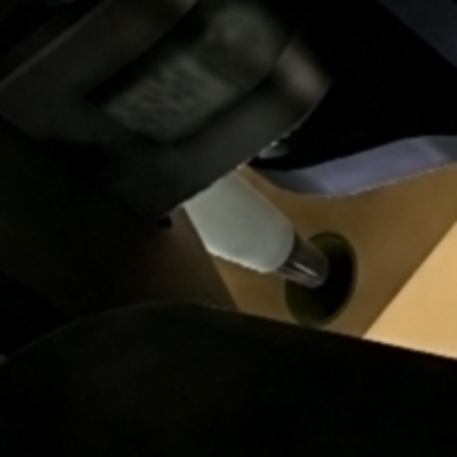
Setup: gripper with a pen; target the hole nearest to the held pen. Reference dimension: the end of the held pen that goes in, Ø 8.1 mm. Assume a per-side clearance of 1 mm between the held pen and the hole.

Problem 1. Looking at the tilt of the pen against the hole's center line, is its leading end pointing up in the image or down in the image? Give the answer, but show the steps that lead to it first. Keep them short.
Leading end at (317, 271)
10 mm back along its center line: (262, 237)
If it were straight, that would be at (259, 238)
The difference has a component of 2.5 px up in the image
At about 8.85 px/mm, that's 2.5 / 8.85 = 0.3 mm
Its tail end leans asin(0.3 / 10) = 2° that way, so its leading end points down in the image
Answer: Down
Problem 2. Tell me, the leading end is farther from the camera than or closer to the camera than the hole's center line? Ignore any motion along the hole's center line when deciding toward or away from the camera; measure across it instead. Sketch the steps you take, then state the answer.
Leading end at (317, 271), hole at (320, 278)
Gap along the axis ≈ 2.5 mm
Pushed straight in, it lands at (331, 279)
Its miss has a component of 10.5 px closer to the camera
Scale that way ≈ 6.23 px/mm
Offset = 10.5 / 6.23 = 1.7 mm
Answer: Closer
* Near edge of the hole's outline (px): (348, 294)
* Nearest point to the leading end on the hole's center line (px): (306, 270)
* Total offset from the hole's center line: 1.8 mm
